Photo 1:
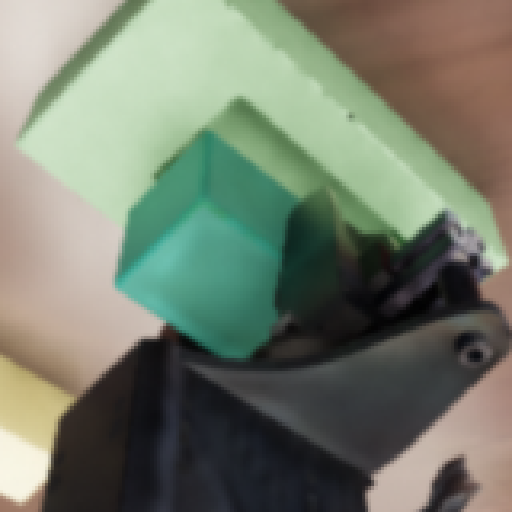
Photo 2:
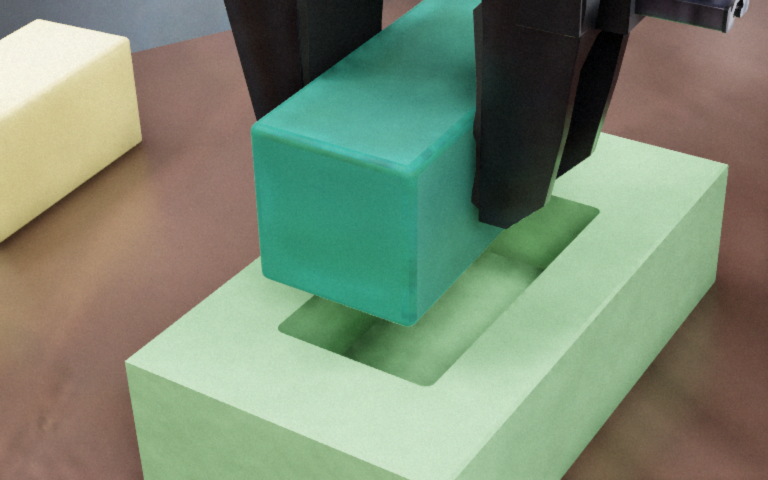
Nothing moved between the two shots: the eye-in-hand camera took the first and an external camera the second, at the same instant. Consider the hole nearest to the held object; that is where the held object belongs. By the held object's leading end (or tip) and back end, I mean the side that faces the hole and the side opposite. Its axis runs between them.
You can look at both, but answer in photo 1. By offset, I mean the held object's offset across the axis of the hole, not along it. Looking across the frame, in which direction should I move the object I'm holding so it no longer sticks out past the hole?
To the right.
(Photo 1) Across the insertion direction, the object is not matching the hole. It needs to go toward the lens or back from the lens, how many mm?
Toward the lens, 3 mm.
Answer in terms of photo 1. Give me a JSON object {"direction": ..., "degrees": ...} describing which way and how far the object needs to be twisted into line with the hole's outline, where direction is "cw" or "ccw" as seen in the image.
{"direction": "cw", "degrees": 2.4}
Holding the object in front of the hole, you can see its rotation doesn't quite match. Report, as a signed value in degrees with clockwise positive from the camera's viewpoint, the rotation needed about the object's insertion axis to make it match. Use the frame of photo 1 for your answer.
+2.4 degrees
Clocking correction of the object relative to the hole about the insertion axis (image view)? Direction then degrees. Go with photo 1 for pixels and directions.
CW 2.4 deg
